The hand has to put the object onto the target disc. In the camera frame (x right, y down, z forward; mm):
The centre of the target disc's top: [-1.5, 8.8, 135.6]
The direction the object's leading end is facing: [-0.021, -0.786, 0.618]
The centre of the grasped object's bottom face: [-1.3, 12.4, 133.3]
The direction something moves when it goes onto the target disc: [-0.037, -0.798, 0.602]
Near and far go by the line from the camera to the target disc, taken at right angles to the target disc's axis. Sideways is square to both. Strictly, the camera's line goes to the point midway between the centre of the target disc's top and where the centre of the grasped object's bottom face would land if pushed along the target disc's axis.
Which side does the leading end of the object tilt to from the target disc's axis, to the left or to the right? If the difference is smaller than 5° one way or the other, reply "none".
none

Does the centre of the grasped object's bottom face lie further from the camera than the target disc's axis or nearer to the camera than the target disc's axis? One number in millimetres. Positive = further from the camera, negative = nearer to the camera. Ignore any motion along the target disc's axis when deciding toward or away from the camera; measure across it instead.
0

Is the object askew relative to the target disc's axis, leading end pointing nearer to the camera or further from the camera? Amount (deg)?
Further, 1°
